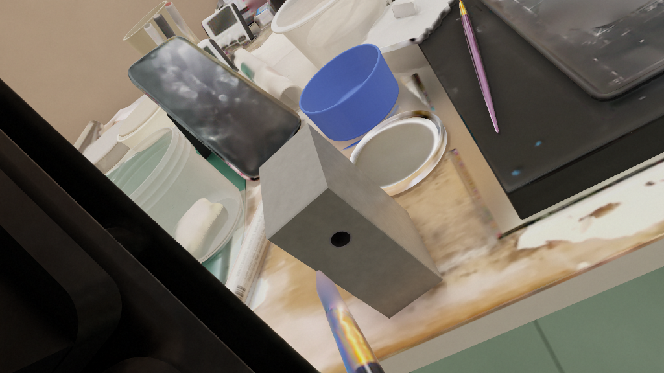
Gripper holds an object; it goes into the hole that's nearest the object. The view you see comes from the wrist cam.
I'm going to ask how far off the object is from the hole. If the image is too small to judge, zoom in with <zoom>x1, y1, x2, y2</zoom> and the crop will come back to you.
<zoom>170, 123, 420, 373</zoom>
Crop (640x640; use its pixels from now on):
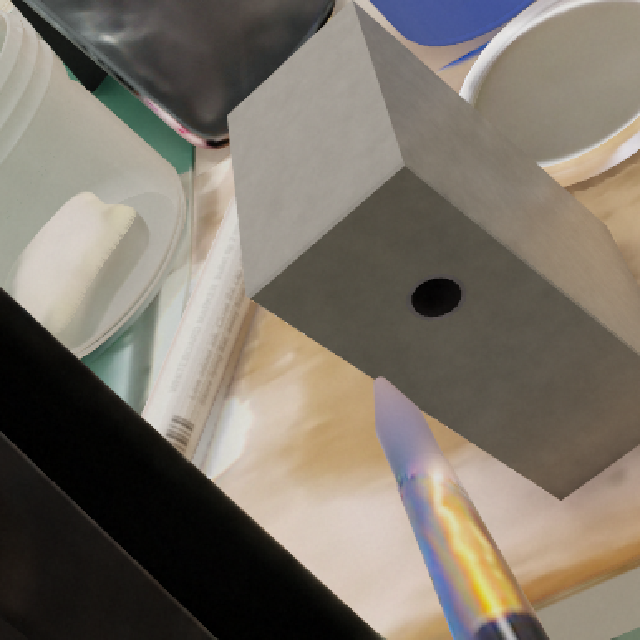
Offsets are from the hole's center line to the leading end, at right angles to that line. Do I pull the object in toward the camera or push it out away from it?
Push it out away from the camera, 13 mm.
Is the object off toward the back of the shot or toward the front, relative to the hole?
Toward the front
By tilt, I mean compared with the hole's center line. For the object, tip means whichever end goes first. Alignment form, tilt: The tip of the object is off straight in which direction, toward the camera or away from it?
The tip is off straight by 11° away from the camera.
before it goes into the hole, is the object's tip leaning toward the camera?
no
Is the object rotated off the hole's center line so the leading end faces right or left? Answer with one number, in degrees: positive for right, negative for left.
-8
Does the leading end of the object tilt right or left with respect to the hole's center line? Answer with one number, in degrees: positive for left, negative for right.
8
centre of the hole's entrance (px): (436,297)
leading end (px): (380,383)
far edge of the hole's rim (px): (440,316)
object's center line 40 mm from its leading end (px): (472,579)
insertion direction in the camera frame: [-0.18, -0.56, 0.81]
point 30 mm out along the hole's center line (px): (477,432)
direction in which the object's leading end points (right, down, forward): [-0.28, -0.37, 0.89]
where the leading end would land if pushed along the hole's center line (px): (351,257)
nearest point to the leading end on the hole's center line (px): (474,422)
